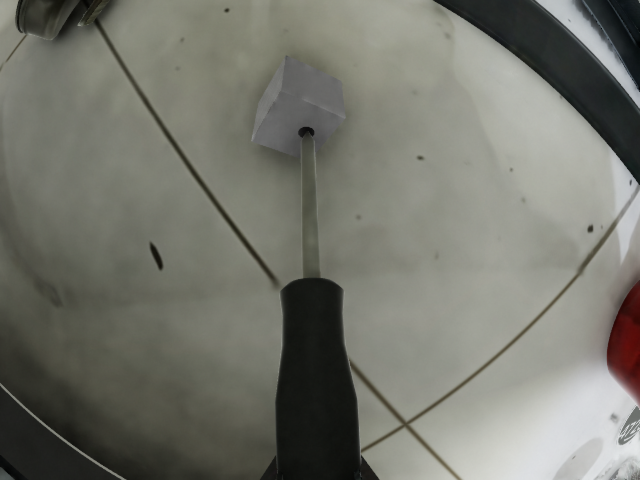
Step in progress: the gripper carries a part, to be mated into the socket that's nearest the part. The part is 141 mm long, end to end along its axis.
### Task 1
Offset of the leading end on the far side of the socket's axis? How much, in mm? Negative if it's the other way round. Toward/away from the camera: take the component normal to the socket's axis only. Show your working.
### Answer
Leading end at [307, 132], socket at [306, 132]
Gap along the axis ≈ 1.8 mm
Pushed straight in, it lands at [307, 129]
Its miss has a component of 3.6 px toward the camera
Scale that way ≈ 1.92 px/mm
Offset = 3.6 / 1.92 = 1.9 mm
Answer: -1.9
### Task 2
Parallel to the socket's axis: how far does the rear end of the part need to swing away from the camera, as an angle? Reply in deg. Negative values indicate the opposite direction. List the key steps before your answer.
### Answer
If it were straight, the part would be seen about 42° from end-on
It's seen about 40° from end-on
Its rear end leans 42 - 40 = 2° toward the camera, so its leading end points away from the camera
Answer: 2
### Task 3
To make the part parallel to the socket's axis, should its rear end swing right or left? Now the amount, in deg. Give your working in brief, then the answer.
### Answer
Leading end at [307, 132]
50 mm back along its center line: [310, 249]
If it were straight, that would be at [306, 252]
The difference has a component of 3.7 px right
At about 3.55 px/mm, that's 3.7 / 3.55 = 1.0 mm
Its rear end leans asin(1.0 / 50) = 1° that way, so its leading end points left
Answer: 1 degree left
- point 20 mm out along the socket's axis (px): [305, 171]
